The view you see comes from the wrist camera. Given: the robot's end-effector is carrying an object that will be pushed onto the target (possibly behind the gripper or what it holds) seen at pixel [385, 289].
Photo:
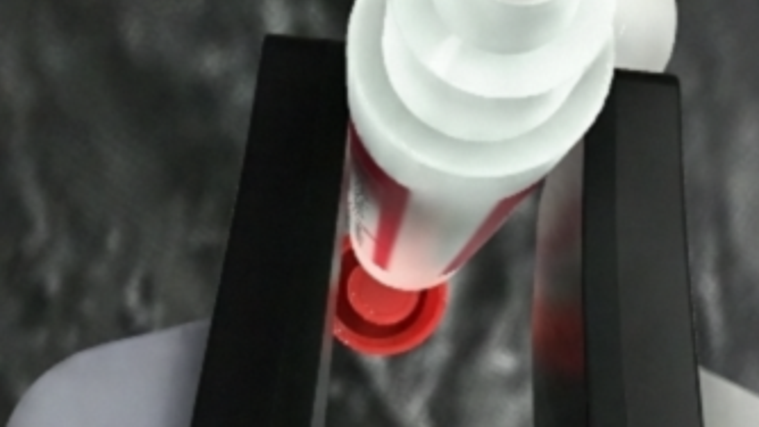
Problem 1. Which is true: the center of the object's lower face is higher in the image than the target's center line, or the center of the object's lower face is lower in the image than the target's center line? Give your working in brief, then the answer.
Leading end at [411, 229], target at [385, 289]
Gap along the axis ≈ 1.3 mm
Pushed straight on, it lands at [410, 229]
Its miss has a component of 59.8 px up in the image
Scale that way ≈ 7.23 px/mm
Offset = 59.8 / 7.23 = 8.3 mm
So: Higher
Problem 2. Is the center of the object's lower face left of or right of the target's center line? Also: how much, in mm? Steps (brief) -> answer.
Leading end at [411, 229], target at [385, 289]
Gap along the axis ≈ 1.3 mm
Pushed straight on, it lands at [410, 229]
Its miss has a component of 25.5 px right
Scale that way ≈ 7.2 px/mm
Offset = 25.5 / 7.2 = 3.5 mm
So: 3.5 mm right
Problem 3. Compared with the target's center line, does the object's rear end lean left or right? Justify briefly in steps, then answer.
Leading end at [411, 229]
50 mm back along its center line: [435, 164]
If it were straight, that would be at [461, 206]
The difference has a component of 24.8 px left
At about 10.26 px/mm, that's 24.8 / 10.26 = 2.4 mm
Its rear end leans asin(2.4 / 50) = 3° that way, so its leading end points right
So: Left
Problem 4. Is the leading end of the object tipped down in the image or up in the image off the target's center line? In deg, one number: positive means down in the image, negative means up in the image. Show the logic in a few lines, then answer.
Leading end at [411, 229]
50 mm back along its center line: [435, 164]
If it were straight, that would be at [461, 206]
The difference has a component of 41.8 px up in the image
At about 10.29 px/mm, that's 41.8 / 10.29 = 4.1 mm
Its rear end leans asin(4.1 / 50) = 5° that way, so its leading end points down in the image
So: 5
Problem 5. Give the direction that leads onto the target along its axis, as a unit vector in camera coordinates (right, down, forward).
[-0.07, 0.07, 0.99]
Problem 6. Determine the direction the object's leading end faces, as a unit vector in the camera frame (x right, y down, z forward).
[-0.02, 0.15, 0.99]
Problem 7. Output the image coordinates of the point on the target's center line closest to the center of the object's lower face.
[385, 289]
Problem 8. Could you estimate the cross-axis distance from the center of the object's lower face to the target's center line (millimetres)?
9.0
